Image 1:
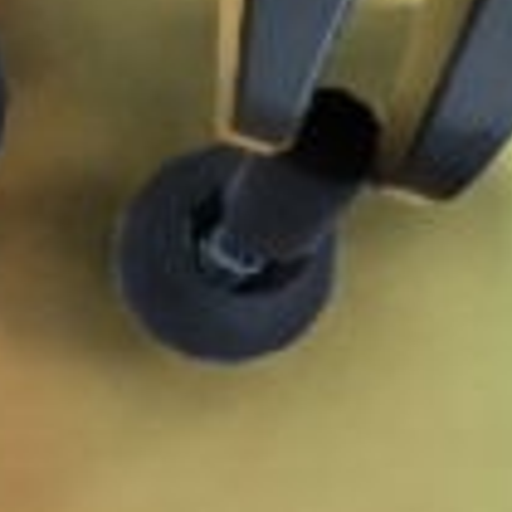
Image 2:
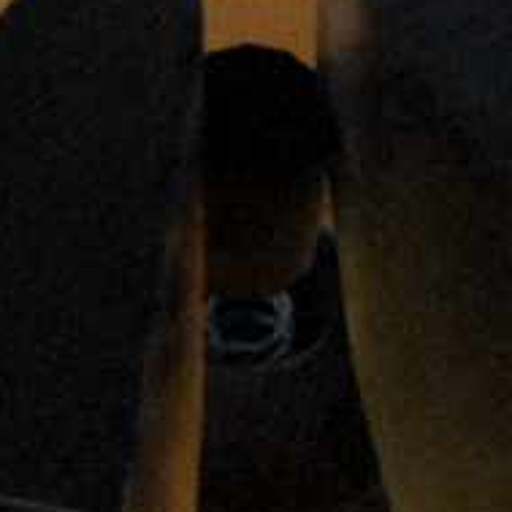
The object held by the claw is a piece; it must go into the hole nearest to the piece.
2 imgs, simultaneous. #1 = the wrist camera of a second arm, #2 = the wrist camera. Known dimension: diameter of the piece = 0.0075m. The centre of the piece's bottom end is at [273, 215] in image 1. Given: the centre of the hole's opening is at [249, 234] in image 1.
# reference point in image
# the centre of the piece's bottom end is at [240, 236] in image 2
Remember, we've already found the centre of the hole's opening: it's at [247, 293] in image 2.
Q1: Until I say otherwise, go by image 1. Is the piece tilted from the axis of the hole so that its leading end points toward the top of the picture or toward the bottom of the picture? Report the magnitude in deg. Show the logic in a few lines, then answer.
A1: Leading end at [273, 215]
10 mm back along its center line: [316, 152]
If it were straight, that would be at [317, 182]
The difference has a component of 30.4 px toward the top of the picture
At about 14.72 px/mm, that's 30.4 / 14.72 = 2.1 mm
Its tail end leans asin(2.1 / 10) = 12° that way, so its leading end points toward the bottom of the picture
Final answer: down, 12 degrees
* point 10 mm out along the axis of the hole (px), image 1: [289, 204]
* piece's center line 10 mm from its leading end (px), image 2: [249, 137]
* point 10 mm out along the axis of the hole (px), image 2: [239, 168]
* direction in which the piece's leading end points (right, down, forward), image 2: [0.02, 0.60, 0.80]
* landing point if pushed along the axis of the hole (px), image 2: [244, 300]
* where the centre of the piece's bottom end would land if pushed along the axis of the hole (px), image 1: [253, 230]
